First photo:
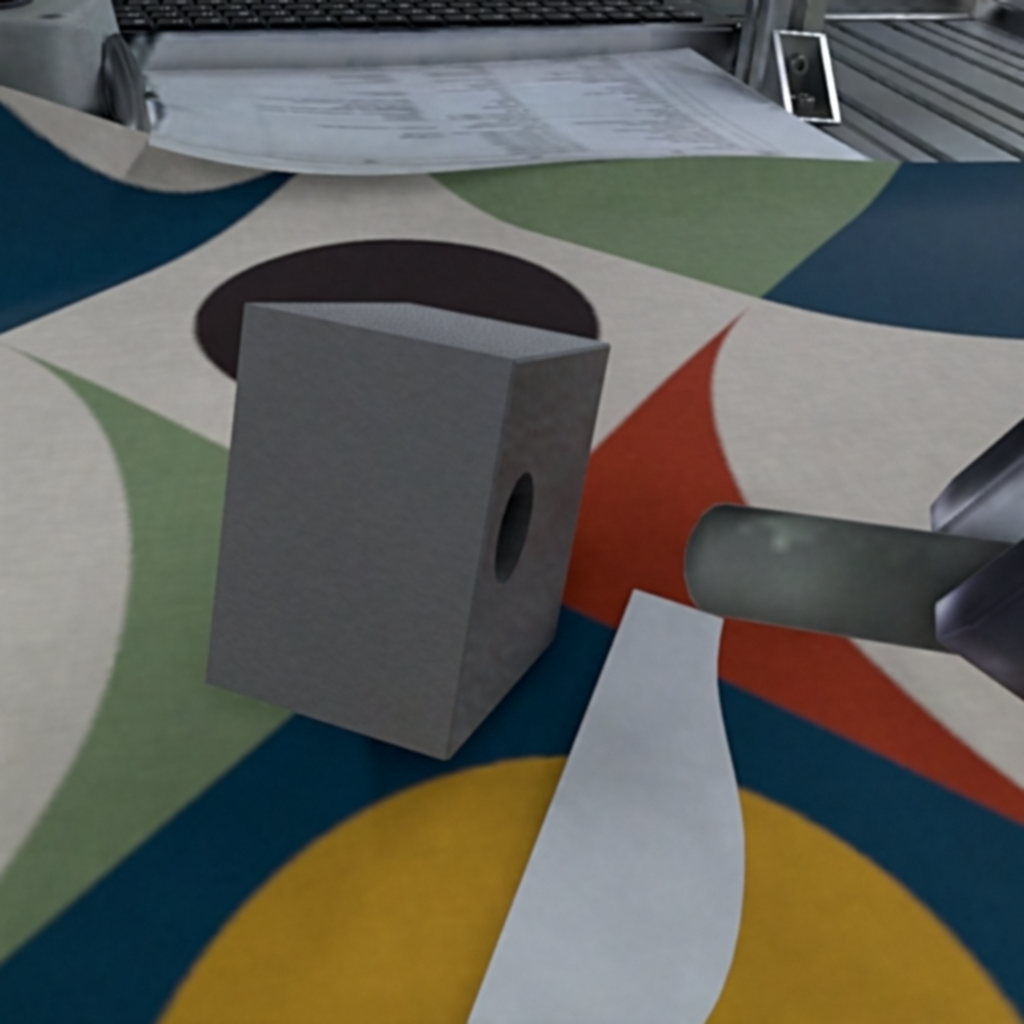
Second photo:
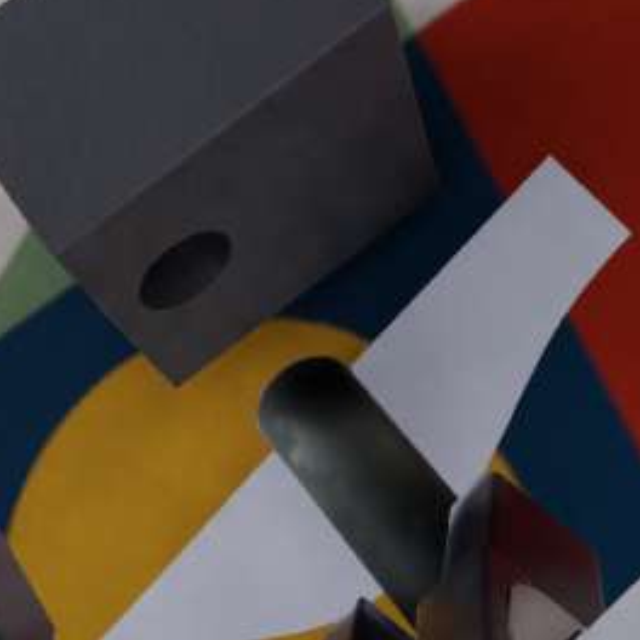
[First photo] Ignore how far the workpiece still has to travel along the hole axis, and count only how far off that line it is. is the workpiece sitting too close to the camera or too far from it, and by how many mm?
too far from the camera, 2 mm
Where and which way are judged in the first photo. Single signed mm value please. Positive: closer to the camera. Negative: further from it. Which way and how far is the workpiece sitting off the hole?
-2
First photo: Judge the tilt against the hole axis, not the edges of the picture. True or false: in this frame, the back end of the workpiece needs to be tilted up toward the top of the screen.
False
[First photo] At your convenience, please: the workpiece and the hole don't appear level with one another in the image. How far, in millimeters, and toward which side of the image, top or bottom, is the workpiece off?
Toward the top, 2 mm
